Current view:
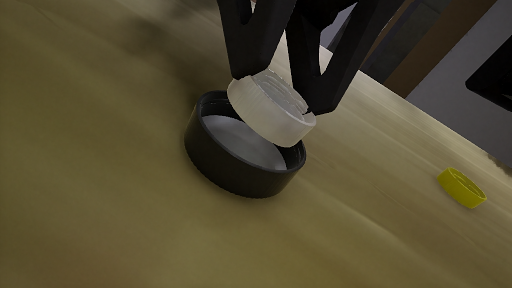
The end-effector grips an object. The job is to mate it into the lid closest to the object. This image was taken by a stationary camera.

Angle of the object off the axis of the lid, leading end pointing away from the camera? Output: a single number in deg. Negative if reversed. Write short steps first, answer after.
Leading end at x=262, y=115
10 mm back along its center line: x=281, y=94
If it were straight, that would be at x=276, y=91
The difference has a component of 0.8 px further from the camera
At about 1.05 px/mm, that's 0.8 / 1.05 = 0.8 mm
Its upper end leans asin(0.8 / 10) = 5° that way, so its leading end points nearer to the camera
Answer: -5
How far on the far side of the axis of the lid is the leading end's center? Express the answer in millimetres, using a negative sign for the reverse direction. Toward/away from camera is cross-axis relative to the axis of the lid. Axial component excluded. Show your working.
Leading end at x=262, y=115, lid at x=255, y=126
Gap along the axis ≈ 4.9 mm
Pushed straight in, it lands at x=255, y=126
Its miss has a component of 0.4 px further from the camera
Scale that way ≈ 1.34 px/mm
Offset = 0.4 / 1.34 = 0.3 mm
Answer: 0.3
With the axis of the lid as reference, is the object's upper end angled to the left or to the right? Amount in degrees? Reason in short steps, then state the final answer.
Leading end at x=262, y=115
10 mm back along its center line: x=281, y=94
If it were straight, that would be at x=276, y=91
The difference has a component of 5.0 px to the right
At about 3.06 px/mm, that's 5.0 / 3.06 = 1.6 mm
Its upper end leans asin(1.6 / 10) = 9° that way, so its leading end points to the left
Answer: Right, 9°
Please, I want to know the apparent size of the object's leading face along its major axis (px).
88 px
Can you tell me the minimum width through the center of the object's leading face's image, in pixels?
32 px
